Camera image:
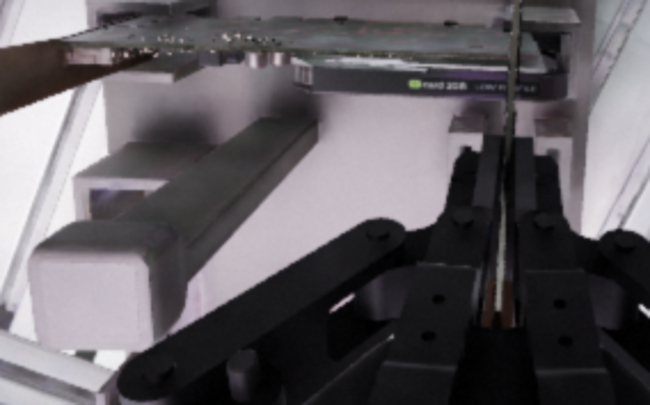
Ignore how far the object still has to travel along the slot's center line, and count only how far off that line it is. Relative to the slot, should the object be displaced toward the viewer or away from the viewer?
Away from the viewer
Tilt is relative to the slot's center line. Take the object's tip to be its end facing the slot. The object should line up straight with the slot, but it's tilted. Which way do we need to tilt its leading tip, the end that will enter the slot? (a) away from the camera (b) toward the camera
b
